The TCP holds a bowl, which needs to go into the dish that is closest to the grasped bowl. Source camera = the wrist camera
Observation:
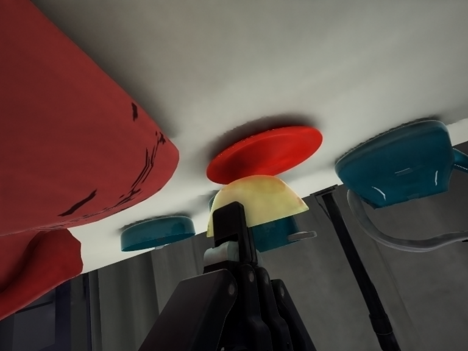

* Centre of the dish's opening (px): (262, 162)
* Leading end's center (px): (244, 180)
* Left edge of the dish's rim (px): (214, 177)
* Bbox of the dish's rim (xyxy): [212, 133, 312, 182]
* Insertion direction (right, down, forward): [-0.26, -0.91, 0.32]
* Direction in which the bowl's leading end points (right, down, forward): [-0.26, -0.94, 0.22]
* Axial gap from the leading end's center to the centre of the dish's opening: 11 mm
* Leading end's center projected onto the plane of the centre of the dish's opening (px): (241, 168)
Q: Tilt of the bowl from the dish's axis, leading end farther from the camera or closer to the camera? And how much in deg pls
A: 6° closer
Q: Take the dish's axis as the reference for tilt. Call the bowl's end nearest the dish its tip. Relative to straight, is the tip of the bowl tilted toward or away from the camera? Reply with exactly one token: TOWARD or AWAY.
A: TOWARD
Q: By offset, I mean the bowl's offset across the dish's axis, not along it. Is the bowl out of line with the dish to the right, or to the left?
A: left
